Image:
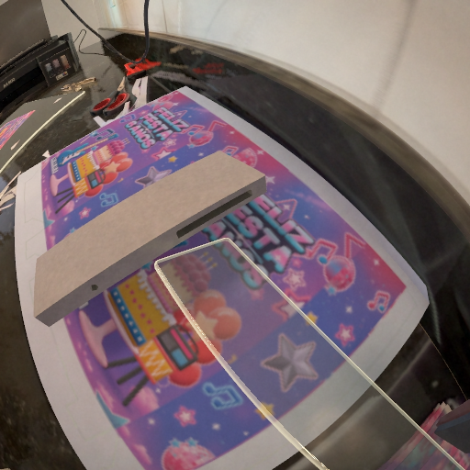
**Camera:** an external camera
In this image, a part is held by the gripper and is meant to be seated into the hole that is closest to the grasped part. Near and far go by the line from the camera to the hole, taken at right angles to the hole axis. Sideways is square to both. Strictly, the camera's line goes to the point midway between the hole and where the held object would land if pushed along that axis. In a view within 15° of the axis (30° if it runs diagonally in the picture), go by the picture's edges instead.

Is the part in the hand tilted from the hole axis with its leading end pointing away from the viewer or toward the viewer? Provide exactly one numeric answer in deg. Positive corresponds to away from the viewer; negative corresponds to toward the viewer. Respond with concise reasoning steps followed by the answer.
Leading end at x=193, y=249
50 mm back along its center line: x=280, y=350
If it were straight, that would be at x=276, y=350
The difference has a component of 5.0 px away from the viewer
At about 0.73 px/mm, that's 5.0 / 0.73 = 6.8 mm
Its back end leans asin(6.8 / 50) = 8° that way, so its leading end points toward the viewer
So: -8
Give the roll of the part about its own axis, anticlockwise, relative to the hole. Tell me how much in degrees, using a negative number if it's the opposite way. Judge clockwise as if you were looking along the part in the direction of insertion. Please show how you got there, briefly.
Across its leading end, its midline runs from x=153, y=262 to x=227, y=237
Matched to the hole, that would run from x=156, y=273 to x=227, y=226
So it's rolled about 23° clockwise
So: -23
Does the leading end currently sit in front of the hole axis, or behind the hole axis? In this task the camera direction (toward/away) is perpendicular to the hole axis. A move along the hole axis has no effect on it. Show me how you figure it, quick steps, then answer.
Leading end at x=193, y=249, hole at x=216, y=212
Gap along the axis ≈ 3.2 mm
Pushed straight in, it lands at x=189, y=244
Its miss has a component of 5.9 px away from the viewer
Scale that way ≈ 1.79 px/mm
Offset = 5.9 / 1.79 = 3.3 mm
So: Behind
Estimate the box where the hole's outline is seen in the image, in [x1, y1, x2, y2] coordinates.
[176, 190, 251, 238]
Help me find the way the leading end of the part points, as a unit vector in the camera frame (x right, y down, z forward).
[-0.61, -0.60, 0.52]
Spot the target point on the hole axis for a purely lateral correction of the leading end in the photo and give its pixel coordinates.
x=220, y=216
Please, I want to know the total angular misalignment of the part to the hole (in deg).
8
